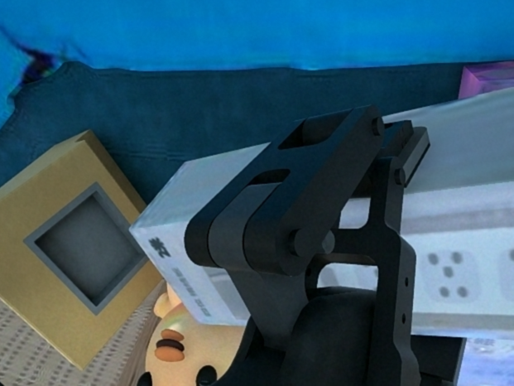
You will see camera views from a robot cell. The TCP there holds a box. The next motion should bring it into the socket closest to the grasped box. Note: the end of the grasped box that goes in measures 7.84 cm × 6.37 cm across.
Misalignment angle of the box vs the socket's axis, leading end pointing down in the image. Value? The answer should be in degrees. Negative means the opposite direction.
9.7
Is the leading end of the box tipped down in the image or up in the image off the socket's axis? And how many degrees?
9.7° down
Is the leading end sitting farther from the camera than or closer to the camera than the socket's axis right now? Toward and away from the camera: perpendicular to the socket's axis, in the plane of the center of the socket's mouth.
closer
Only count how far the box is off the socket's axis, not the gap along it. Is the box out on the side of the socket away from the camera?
No
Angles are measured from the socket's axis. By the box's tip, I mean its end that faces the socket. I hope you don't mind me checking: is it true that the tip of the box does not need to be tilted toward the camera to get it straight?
Yes
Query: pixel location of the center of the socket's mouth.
(96, 248)
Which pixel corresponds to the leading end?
(190, 241)
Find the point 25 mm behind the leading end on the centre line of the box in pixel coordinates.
(223, 238)
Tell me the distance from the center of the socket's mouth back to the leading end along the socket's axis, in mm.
139
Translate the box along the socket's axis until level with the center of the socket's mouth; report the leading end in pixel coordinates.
(92, 229)
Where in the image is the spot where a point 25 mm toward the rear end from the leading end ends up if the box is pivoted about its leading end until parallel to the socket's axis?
(217, 244)
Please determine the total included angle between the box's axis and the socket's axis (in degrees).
14.5
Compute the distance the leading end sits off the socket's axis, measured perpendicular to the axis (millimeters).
17
